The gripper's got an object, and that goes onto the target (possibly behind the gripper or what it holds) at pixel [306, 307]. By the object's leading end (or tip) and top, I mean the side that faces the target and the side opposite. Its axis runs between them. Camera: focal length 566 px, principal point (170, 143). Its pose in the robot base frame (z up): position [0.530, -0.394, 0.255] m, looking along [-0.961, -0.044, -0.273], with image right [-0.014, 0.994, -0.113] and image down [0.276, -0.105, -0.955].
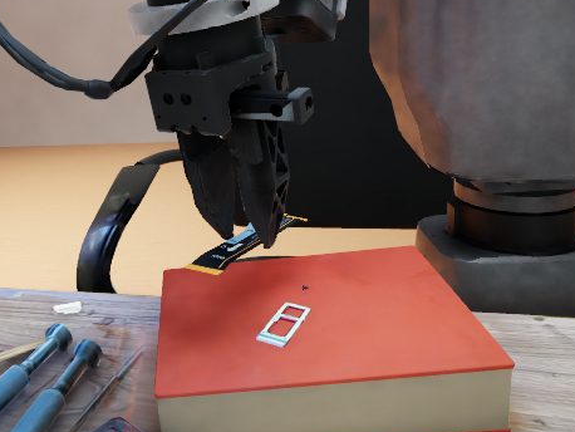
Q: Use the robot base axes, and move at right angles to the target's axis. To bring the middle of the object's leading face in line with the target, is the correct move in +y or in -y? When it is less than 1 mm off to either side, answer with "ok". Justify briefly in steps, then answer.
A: Move right ≈ 25.7 mm, along [0.14, 0.99, 0.00]
Move away from the camera ≈ 0.2 mm, along [-0.99, 0.14, 0.00]
y: 25.7 × 0.99 + 0.2 × 0.14 = 25.5 mm
So: +y

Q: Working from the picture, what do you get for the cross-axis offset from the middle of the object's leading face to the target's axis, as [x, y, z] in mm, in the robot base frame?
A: [3.2, 25.5, 0.0]

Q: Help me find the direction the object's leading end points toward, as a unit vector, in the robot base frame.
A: [0.07, -0.05, -1.00]

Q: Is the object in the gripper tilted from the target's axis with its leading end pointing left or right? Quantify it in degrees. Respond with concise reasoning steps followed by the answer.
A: Leading end at (252, 240)
10 mm back along its center line: (252, 222)
If it were straight, that would be at (251, 223)
The difference has a component of 0.8 px right
At about 1.91 px/mm, that's 0.8 / 1.91 = 0.4 mm
Its top leans asin(0.4 / 10) = 2° that way, so its leading end points left
So: left, 2°

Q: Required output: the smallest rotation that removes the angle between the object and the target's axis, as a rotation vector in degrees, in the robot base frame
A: [3, 4, 0]

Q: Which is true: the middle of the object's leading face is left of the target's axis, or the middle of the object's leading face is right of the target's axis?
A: left

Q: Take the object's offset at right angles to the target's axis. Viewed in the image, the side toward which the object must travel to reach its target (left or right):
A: Right

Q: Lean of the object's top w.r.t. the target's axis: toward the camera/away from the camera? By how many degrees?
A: away, 5°

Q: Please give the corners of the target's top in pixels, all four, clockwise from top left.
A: (160, 268), (414, 244), (521, 364), (153, 395)

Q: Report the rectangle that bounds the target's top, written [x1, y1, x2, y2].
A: [153, 244, 521, 395]

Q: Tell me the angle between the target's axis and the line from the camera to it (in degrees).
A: 57°

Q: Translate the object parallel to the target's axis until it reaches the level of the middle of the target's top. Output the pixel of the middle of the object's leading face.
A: (258, 308)
